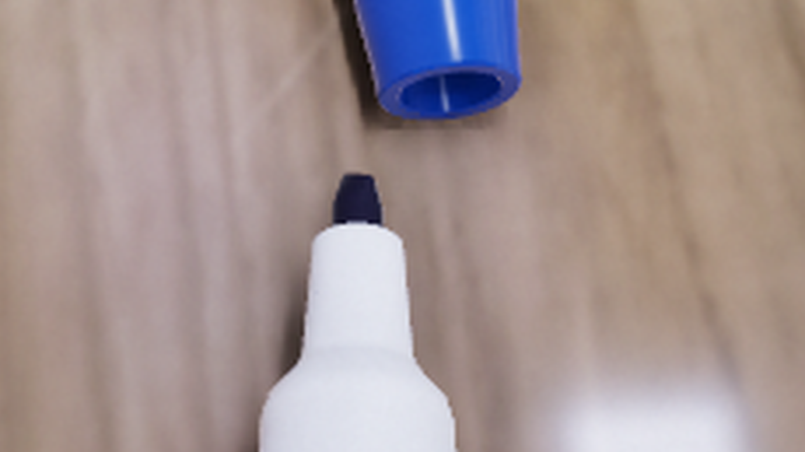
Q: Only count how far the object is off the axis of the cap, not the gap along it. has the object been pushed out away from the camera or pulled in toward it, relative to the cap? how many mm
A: pulled in toward the camera, 6.7 mm

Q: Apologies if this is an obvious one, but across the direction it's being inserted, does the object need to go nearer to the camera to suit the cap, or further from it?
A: further

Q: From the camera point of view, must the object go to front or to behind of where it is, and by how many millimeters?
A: To behind, 6.7 mm

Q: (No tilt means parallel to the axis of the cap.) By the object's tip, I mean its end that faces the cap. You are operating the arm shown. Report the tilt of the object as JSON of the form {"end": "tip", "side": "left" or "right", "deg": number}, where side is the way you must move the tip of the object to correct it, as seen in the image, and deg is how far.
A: {"end": "tip", "side": "left", "deg": 6}

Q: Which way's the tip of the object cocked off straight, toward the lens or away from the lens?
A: Away

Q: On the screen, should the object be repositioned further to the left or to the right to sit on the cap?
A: It should be repositioned further to the right.
